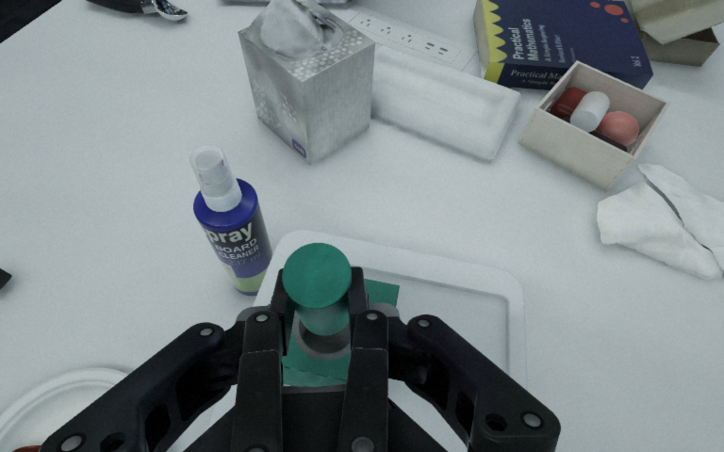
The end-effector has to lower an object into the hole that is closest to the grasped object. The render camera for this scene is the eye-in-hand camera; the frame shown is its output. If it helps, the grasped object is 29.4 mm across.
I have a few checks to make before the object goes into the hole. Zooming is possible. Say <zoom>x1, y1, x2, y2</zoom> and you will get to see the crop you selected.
<zoom>240, 200, 400, 360</zoom>
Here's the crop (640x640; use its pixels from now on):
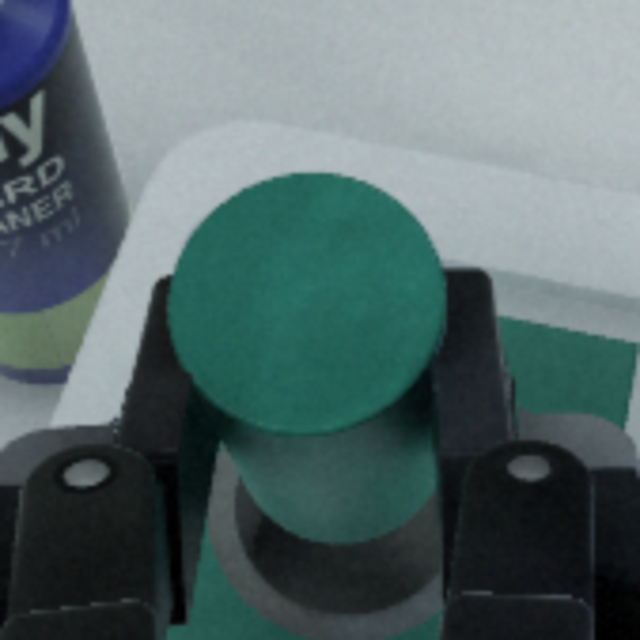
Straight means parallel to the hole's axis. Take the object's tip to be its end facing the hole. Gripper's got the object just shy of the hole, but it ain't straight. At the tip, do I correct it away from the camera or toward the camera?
Toward
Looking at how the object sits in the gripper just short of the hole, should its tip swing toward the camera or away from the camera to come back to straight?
Its tip should swing 7° toward the camera.
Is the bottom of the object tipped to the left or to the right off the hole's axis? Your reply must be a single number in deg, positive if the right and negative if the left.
2
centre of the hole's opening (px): (351, 498)
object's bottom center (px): (343, 437)
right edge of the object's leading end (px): (449, 424)
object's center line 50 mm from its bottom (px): (315, 326)
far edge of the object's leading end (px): (334, 335)
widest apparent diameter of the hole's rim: 234 px
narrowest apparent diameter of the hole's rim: 222 px
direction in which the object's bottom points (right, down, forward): [-0.02, 0.43, 0.90]
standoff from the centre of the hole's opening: 24 mm
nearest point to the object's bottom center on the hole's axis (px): (346, 440)
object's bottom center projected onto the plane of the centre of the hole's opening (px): (349, 495)
